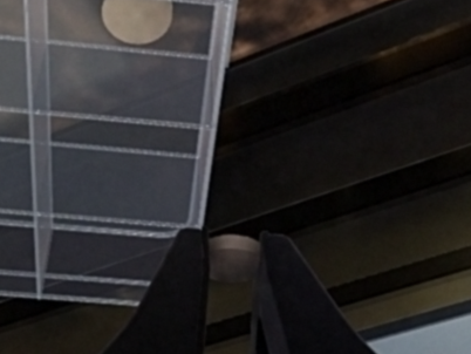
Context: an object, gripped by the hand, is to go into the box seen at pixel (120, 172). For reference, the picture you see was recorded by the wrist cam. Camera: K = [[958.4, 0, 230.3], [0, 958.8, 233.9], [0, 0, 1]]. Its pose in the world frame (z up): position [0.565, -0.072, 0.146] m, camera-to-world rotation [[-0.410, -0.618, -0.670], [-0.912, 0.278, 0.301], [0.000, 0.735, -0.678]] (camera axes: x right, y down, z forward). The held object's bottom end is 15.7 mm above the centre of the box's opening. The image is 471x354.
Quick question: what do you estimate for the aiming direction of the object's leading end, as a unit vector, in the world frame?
[0.20, -0.11, -0.97]

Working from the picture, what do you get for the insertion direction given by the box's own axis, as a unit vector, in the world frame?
[0.00, 0.00, -1.00]

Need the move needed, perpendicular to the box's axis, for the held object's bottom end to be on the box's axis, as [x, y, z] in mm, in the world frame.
[10.1, 17.3, 0.0]

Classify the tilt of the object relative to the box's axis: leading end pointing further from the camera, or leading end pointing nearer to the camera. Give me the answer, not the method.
nearer
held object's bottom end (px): (231, 246)
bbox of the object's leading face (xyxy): [196, 228, 266, 262]
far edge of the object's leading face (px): (228, 262)
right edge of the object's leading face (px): (266, 248)
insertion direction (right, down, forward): [0.00, -0.73, 0.68]
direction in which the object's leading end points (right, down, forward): [0.02, -0.87, 0.49]
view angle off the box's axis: 44°
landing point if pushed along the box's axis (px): (231, 181)
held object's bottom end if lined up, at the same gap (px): (113, 237)
